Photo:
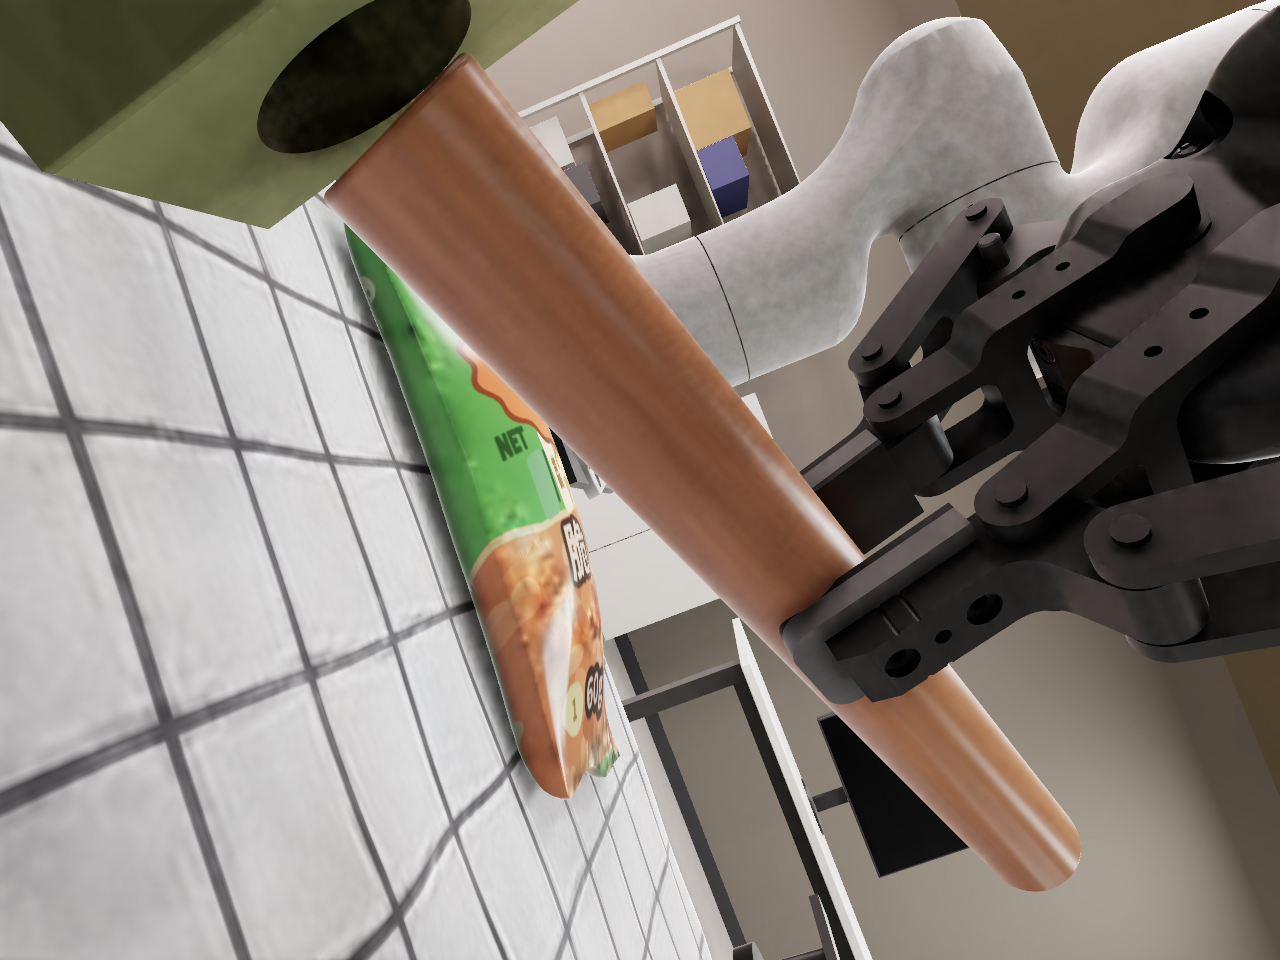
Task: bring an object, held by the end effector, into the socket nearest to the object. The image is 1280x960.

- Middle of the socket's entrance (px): (369, 76)
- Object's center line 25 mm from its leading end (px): (525, 273)
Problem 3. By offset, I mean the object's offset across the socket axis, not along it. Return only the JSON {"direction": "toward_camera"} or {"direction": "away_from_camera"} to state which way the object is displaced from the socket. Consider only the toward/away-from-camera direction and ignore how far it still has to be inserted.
{"direction": "away_from_camera"}
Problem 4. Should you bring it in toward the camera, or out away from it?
In toward the camera
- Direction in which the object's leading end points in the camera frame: [-0.60, -0.63, -0.50]
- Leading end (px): (390, 120)
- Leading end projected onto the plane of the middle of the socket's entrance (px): (368, 89)
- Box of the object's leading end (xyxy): [315, 47, 466, 192]
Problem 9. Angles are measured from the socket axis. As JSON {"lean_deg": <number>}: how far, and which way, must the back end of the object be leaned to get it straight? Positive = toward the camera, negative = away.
{"lean_deg": 18.0}
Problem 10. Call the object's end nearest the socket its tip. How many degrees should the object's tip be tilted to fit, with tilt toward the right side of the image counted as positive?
7.6°
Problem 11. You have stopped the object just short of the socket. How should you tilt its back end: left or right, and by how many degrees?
Left, 7.6°
